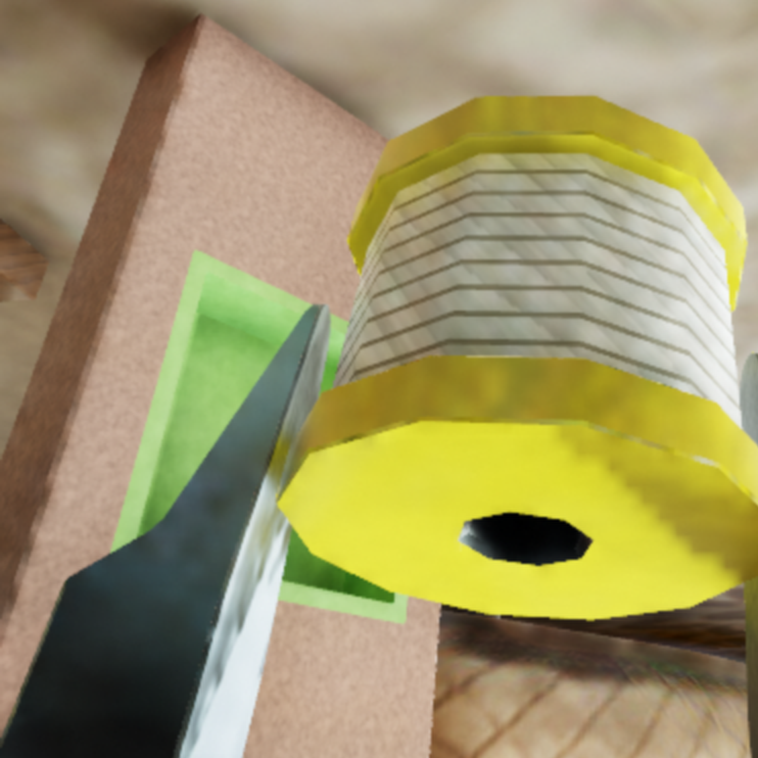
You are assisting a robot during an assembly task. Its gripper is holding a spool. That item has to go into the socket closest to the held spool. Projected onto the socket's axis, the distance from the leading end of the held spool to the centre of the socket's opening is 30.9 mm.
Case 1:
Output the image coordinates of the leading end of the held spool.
[382, 416]
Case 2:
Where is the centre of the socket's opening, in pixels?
[302, 441]
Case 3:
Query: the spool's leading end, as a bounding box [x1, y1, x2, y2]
[291, 257, 447, 599]
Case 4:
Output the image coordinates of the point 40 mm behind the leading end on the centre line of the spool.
[678, 327]
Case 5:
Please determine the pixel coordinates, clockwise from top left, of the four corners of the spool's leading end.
[364, 257], [447, 325], [402, 599], [291, 544]
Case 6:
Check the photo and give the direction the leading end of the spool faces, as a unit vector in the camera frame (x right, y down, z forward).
[-0.82, 0.32, 0.47]
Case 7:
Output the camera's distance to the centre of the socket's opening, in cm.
13.9 cm
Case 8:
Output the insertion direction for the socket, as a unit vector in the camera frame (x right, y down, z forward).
[-0.77, 0.33, 0.55]
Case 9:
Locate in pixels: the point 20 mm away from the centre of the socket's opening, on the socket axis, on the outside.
[390, 413]
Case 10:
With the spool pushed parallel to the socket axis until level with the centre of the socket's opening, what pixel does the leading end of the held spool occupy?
[236, 463]
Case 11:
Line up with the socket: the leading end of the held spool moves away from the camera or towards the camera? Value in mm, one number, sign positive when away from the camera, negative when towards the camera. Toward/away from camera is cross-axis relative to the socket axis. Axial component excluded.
12
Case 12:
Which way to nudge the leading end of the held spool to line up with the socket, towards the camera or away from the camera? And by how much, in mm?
away, 12 mm
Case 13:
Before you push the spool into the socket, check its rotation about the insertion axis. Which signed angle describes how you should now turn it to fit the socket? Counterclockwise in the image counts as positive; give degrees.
+8°
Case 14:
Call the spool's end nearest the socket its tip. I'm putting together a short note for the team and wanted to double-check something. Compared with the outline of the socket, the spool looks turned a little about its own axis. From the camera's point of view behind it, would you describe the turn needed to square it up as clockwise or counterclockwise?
Counterclockwise
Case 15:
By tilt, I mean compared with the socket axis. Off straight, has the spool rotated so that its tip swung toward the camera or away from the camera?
Toward the camera
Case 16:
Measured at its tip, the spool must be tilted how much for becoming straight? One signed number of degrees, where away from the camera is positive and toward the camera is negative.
+6°
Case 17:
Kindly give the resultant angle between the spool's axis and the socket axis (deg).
6 degrees
